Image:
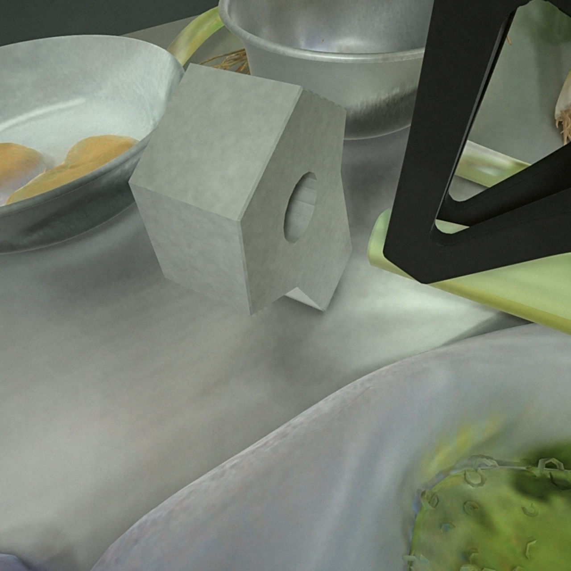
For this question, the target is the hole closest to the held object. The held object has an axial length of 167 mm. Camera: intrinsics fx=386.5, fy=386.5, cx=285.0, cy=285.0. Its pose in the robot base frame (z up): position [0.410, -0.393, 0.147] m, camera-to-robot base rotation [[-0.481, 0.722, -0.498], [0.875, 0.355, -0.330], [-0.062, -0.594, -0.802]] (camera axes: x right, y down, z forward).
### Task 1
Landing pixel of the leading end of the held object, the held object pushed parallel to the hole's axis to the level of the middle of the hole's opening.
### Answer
[303, 210]
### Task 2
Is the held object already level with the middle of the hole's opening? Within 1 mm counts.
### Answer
no
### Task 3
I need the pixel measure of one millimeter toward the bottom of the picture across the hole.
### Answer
3.4
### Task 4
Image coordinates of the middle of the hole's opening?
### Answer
[301, 209]
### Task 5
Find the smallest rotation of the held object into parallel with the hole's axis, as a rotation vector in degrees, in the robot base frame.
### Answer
[1, 0, -1]
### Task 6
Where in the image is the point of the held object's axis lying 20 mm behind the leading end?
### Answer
[444, 257]
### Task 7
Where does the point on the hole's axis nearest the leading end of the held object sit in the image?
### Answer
[373, 232]
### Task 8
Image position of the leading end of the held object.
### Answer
[374, 233]
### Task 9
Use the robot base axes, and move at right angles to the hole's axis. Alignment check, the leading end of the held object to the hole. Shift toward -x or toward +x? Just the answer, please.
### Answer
+x
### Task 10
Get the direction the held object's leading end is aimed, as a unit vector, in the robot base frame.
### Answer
[0.02, -1.00, 0.02]
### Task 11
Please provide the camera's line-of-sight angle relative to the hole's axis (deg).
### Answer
69
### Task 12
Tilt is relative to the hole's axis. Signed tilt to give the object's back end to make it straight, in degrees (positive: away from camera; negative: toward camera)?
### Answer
-2°
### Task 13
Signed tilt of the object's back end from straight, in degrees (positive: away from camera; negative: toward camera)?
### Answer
+2°
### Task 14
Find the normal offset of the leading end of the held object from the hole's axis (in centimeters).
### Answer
0.23
